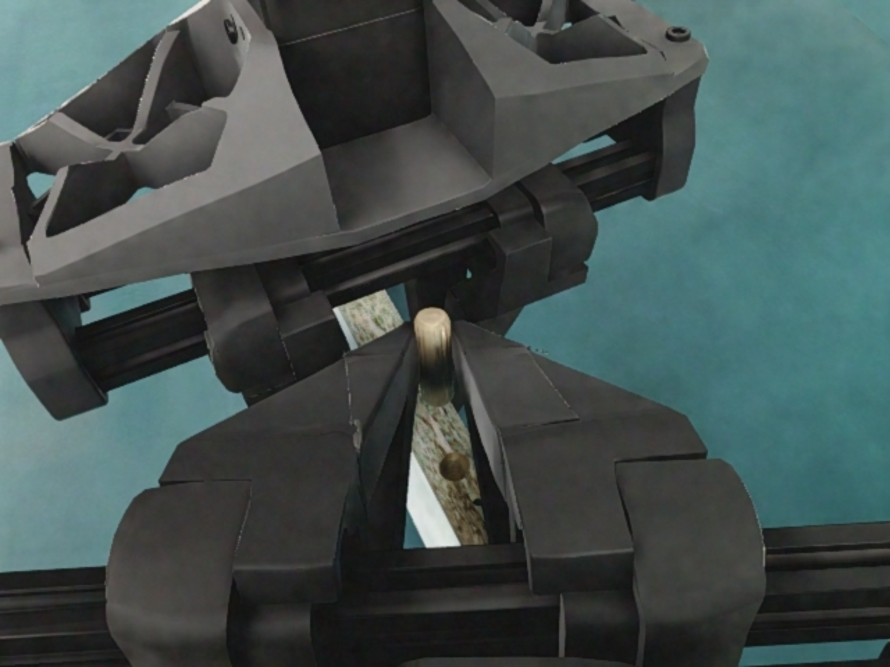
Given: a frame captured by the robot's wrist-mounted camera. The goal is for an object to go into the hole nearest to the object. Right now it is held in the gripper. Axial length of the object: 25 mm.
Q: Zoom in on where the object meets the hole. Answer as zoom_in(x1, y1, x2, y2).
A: zoom_in(290, 180, 590, 480)
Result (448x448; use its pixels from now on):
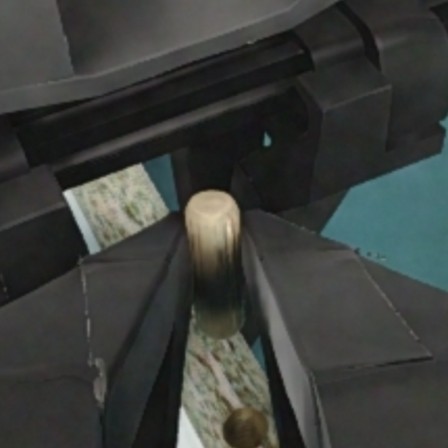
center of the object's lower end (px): (220, 328)
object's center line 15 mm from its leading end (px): (215, 253)
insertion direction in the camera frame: [0.03, 0.64, 0.77]
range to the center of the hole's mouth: 18.5 cm
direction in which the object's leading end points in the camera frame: [0.05, 0.81, 0.59]
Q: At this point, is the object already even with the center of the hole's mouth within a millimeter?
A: no
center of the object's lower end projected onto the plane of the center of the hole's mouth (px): (224, 389)
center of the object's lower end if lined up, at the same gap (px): (243, 369)
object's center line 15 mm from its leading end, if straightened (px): (216, 270)
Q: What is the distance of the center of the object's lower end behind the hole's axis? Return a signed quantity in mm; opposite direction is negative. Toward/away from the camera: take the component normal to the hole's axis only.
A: 7.9
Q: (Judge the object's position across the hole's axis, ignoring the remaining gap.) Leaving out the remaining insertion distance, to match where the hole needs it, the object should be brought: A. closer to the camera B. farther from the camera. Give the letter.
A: A
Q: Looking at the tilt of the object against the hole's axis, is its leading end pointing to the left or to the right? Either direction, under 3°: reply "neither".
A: neither
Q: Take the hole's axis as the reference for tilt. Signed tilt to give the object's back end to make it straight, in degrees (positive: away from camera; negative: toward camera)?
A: -14°
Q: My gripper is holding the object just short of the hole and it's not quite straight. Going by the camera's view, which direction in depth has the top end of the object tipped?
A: Away from the camera
